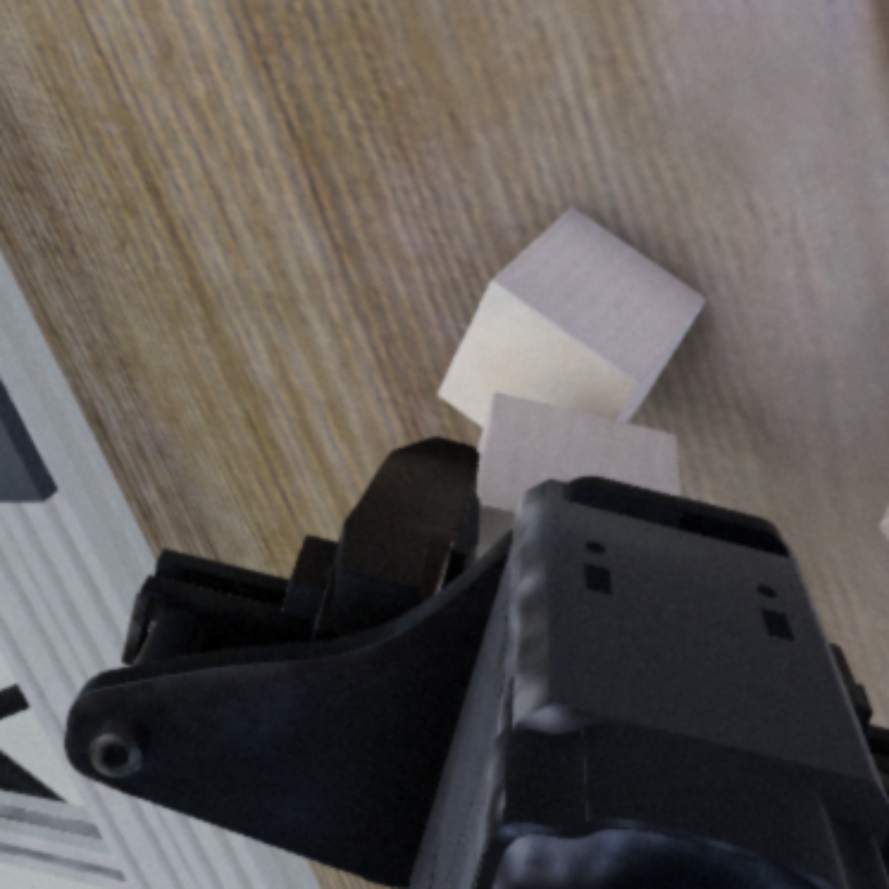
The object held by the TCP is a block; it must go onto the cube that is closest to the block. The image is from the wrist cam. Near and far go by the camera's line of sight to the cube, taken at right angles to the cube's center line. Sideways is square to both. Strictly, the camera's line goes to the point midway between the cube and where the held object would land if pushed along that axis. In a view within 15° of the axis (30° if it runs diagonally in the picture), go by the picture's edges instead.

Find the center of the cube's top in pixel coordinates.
[531, 390]
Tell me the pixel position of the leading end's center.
[562, 484]
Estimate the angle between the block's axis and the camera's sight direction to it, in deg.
37 deg
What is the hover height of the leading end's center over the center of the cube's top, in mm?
14.8 mm
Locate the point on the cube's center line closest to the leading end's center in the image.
[487, 438]
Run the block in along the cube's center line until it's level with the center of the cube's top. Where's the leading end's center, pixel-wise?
[603, 434]
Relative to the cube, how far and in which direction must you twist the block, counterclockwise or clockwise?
Twist it 11° clockwise.
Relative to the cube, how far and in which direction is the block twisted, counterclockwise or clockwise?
It's twisted 11° counterclockwise.
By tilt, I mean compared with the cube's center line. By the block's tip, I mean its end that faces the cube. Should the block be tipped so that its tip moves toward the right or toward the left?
Its tip should move toward the right.
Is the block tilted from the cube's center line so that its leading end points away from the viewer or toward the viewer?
away
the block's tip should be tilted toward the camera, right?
yes
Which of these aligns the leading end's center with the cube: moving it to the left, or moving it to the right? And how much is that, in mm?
left, 13.8 mm
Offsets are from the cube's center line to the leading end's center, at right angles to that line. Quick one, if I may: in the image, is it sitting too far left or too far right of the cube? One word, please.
right
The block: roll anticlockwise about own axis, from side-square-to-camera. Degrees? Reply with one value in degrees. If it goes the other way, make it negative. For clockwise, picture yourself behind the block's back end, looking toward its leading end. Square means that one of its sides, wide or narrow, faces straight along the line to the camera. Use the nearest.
-11
